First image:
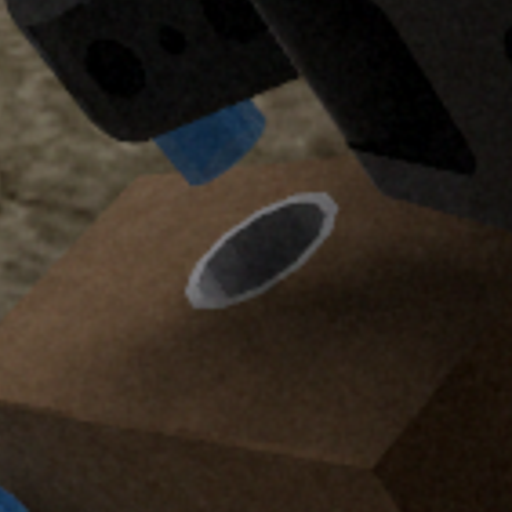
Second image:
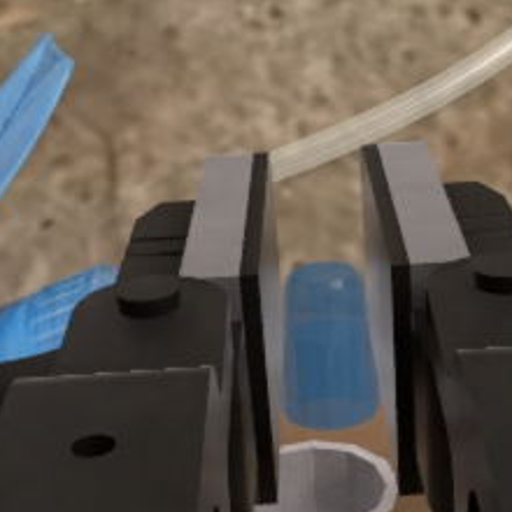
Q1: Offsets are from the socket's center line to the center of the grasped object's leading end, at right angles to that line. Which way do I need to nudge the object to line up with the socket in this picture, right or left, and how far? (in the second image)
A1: Left, 2.4 mm
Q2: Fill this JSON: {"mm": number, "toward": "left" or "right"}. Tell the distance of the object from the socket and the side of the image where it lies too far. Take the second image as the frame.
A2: {"mm": 2.4, "toward": "right"}
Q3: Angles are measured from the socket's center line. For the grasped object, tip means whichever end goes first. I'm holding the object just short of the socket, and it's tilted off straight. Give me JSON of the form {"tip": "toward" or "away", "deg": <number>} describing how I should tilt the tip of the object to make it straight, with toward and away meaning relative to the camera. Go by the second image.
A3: {"tip": "away", "deg": 7.7}
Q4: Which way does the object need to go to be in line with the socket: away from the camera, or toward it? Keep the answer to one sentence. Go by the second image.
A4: It needs to go away from the camera.
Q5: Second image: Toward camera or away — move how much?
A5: 1.9 mm away from the camera.
